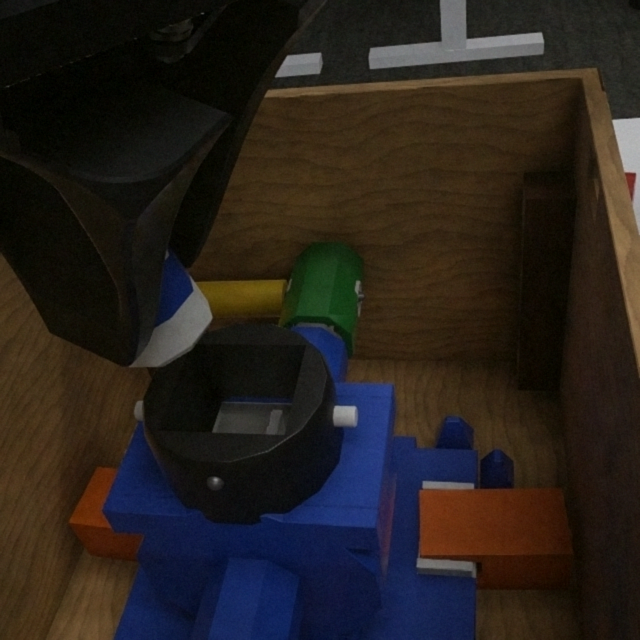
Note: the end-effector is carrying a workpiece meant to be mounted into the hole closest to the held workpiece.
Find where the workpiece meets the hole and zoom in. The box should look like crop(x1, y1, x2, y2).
crop(10, 160, 360, 510)
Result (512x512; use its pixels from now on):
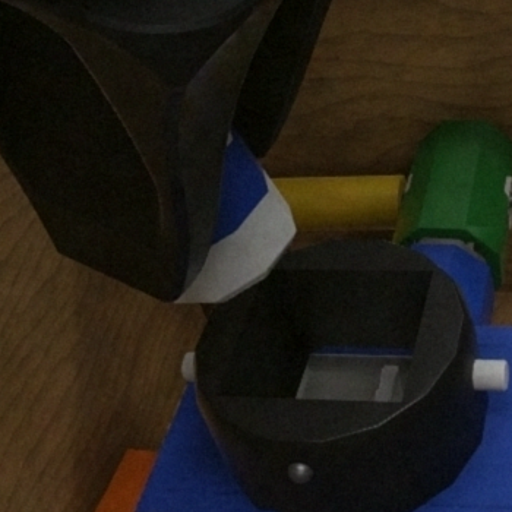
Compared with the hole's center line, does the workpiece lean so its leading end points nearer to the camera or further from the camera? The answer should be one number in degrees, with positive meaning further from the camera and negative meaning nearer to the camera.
-14
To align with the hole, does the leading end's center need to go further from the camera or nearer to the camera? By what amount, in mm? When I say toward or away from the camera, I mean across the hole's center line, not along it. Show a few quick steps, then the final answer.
Leading end at [240, 262], hole at [328, 330]
Gap along the axis ≈ 11.6 mm
Pushed straight in, it lands at [259, 312]
Its miss has a component of 40.3 px further from the camera
Scale that way ≈ 4.22 px/mm
Offset = 40.3 / 4.22 = 9.5 mm
=> nearer, 9.5 mm
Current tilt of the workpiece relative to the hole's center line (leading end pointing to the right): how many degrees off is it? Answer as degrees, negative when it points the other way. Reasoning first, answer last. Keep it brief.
Leading end at [240, 262]
10 mm back along its center line: [205, 215]
If it were straight, that would be at [222, 216]
The difference has a component of 16.7 px to the left
At about 6.59 px/mm, that's 16.7 / 6.59 = 2.5 mm
Its rear end leans asin(2.5 / 10) = 14° that way, so its leading end points to the right
=> 14
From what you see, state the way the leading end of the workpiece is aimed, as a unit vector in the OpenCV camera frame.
[0.45, 0.74, 0.50]
